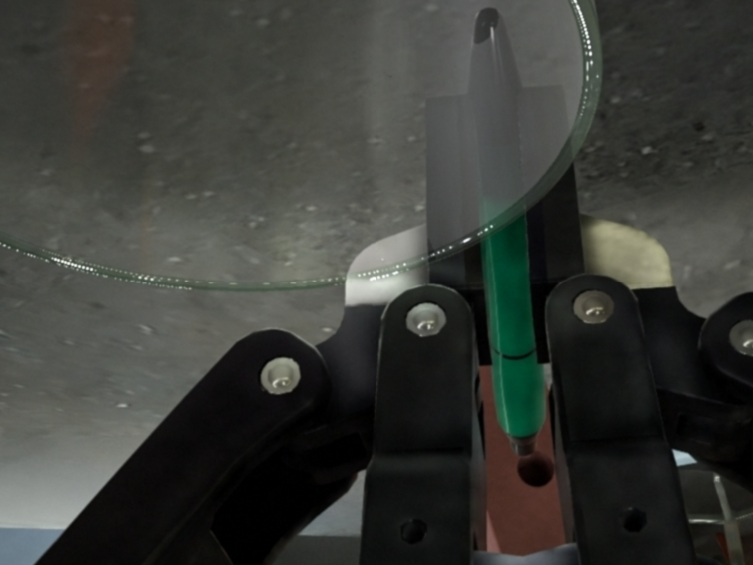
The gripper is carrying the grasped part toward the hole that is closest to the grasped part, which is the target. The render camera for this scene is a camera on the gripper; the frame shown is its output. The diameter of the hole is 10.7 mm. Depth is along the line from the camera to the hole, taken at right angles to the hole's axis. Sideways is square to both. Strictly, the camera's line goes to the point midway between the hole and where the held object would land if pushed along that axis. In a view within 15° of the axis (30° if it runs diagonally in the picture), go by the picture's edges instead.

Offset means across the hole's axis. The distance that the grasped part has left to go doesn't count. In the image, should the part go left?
No
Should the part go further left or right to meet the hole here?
right
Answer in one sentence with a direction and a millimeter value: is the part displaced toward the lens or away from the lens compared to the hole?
It is displaced 9 mm toward the lens.
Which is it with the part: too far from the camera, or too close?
Too close to the camera, 9 mm.
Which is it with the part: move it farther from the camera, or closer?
Move it farther from the camera, 9 mm.
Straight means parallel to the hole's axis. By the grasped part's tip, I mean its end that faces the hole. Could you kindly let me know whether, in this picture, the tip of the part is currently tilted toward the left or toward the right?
The tip is tilted toward the right.
